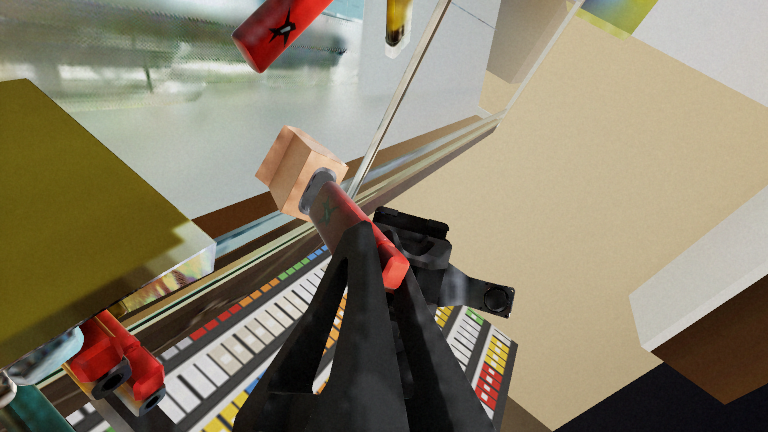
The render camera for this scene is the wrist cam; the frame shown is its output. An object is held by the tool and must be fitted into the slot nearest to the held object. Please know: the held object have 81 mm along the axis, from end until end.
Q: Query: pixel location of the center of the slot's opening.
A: (317, 192)
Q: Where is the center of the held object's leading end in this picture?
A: (323, 200)
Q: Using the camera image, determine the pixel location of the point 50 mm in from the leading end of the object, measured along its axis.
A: (356, 246)
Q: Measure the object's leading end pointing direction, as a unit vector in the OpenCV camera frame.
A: [-0.42, -0.42, 0.81]
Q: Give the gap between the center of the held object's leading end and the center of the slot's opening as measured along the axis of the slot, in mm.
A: 20 mm
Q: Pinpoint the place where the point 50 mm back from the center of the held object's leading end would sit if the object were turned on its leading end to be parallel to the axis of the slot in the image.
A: (357, 245)
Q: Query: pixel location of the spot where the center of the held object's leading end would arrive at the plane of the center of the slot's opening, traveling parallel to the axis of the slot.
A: (312, 186)
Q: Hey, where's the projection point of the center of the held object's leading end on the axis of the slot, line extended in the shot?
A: (328, 205)
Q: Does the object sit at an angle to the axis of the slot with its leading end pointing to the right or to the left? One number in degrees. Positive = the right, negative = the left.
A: 0.5
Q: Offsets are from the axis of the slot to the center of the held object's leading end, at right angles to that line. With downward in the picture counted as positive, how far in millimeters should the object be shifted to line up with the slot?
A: +4 mm
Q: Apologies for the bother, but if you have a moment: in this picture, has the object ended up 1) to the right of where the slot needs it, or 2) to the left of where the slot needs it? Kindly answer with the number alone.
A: 2
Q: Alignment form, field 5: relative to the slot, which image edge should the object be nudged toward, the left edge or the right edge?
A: Right edge
